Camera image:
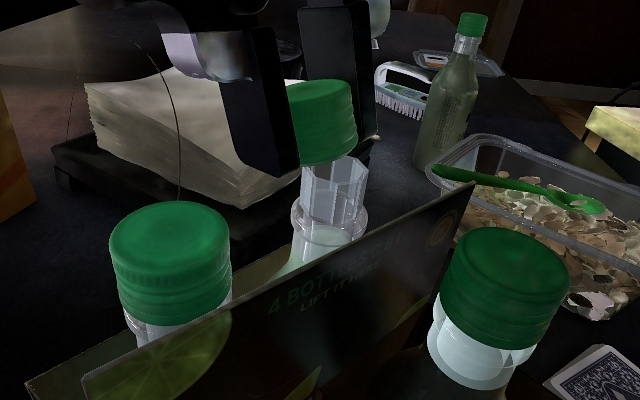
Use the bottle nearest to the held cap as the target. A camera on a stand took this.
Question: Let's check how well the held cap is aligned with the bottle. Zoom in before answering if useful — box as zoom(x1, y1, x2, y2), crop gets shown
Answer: zoom(210, 40, 420, 250)
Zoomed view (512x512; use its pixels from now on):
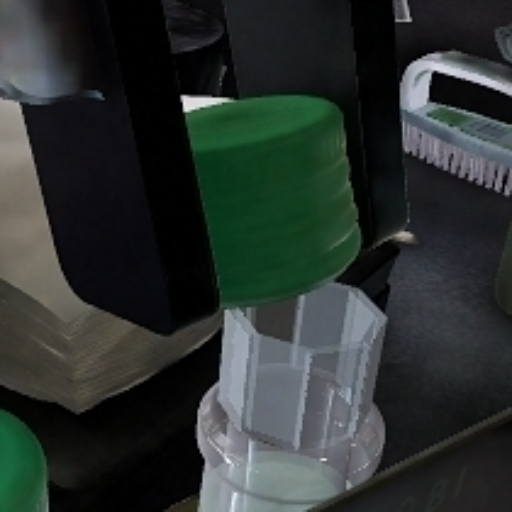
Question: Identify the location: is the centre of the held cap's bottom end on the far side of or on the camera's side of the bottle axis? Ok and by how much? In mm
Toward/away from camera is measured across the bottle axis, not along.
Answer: Camera's side, 1.8 mm
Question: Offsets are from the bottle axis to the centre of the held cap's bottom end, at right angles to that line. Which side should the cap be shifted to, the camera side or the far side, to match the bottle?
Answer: The far side, 1.8 mm.
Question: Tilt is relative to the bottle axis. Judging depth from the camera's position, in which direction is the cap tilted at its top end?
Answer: Away from the camera's position
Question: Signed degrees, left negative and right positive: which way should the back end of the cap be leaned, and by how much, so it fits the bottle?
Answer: +15°
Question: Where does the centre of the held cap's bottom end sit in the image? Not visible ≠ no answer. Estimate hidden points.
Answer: (257, 270)
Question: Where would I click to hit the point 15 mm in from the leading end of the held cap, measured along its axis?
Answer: (235, 147)
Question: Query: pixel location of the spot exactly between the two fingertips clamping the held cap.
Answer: (248, 261)
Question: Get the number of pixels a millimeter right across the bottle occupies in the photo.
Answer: 8.0
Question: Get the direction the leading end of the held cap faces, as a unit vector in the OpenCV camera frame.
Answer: [0.16, 0.87, 0.46]
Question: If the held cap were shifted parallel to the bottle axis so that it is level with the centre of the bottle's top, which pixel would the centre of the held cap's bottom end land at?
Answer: (253, 312)
